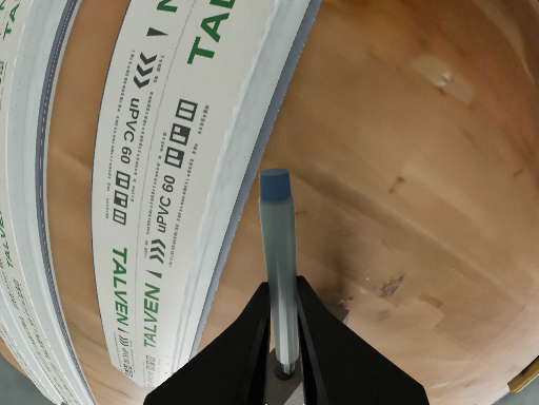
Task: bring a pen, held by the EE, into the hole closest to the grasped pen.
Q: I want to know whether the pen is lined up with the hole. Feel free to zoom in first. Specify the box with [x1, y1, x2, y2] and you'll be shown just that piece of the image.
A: [230, 295, 340, 405]
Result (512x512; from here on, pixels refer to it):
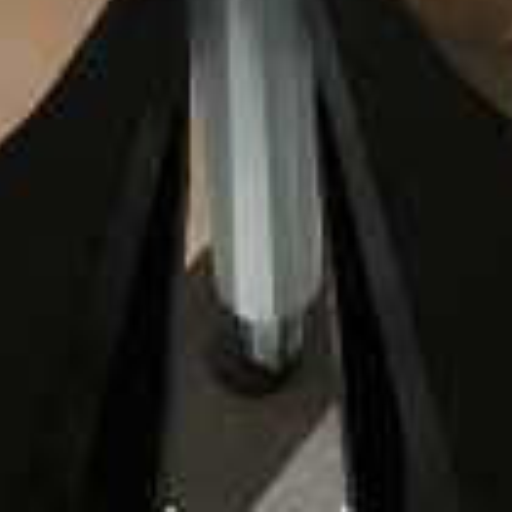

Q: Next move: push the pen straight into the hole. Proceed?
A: Not yet. Shift the pen 2.4 mm to the left and 4.7 mm away from the viewer. Then guide it straight in.

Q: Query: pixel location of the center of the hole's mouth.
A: (256, 356)

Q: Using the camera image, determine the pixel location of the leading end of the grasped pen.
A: (273, 367)

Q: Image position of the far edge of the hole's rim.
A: (253, 315)

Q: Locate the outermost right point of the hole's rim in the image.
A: (306, 352)

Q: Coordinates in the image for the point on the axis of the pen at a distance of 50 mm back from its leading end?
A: (260, 155)

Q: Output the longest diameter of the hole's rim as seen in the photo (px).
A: 101 px

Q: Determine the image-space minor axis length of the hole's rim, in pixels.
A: 82 px

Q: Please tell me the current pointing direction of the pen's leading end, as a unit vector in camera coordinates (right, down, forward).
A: [0.08, 0.93, 0.37]

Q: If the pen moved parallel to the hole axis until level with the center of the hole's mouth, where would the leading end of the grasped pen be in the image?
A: (274, 381)
